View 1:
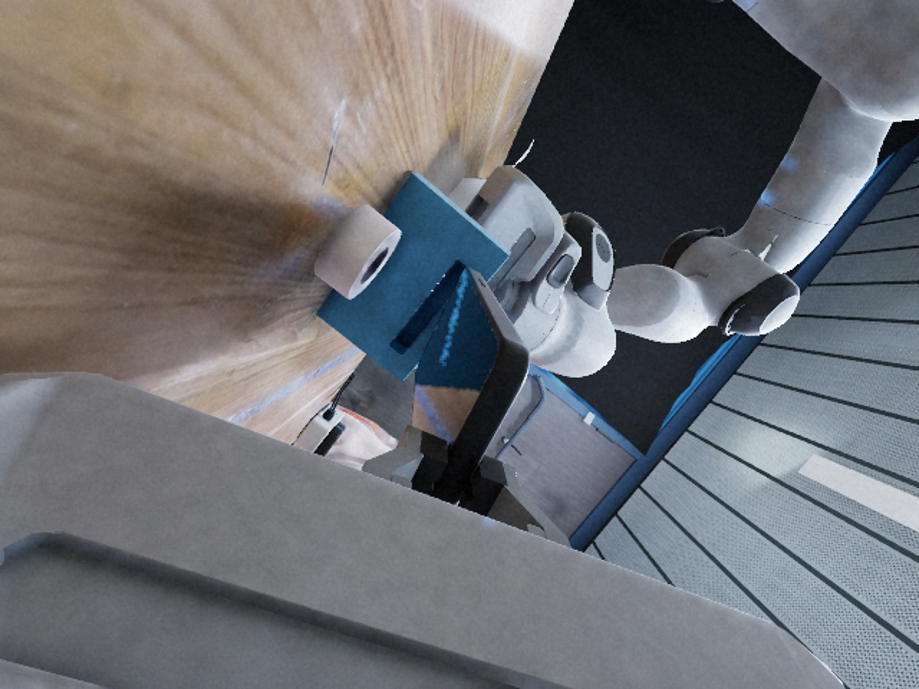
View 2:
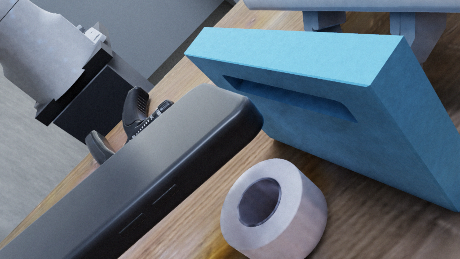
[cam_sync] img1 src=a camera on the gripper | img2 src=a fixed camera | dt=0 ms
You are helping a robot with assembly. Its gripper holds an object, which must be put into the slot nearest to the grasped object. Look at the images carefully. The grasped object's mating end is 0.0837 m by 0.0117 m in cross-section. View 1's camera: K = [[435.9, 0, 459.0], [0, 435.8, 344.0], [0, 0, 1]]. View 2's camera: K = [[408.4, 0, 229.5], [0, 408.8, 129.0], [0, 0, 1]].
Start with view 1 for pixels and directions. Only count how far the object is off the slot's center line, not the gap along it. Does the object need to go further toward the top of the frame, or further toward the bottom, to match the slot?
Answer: Further toward the top
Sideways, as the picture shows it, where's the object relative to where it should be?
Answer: Too far right
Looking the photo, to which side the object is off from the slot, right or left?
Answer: Right
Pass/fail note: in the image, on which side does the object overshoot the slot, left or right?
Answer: Right
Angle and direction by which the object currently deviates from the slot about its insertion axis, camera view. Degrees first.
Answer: 13° counterclockwise
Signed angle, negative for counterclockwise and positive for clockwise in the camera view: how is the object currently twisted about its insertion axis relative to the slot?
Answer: -13°
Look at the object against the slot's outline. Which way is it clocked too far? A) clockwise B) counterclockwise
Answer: B
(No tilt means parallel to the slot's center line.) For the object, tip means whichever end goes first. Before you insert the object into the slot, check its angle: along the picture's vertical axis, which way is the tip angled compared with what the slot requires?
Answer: Down
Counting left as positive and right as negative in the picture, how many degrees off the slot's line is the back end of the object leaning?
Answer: -13°
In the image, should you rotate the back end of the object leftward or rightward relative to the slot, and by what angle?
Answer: Leftward, 13°
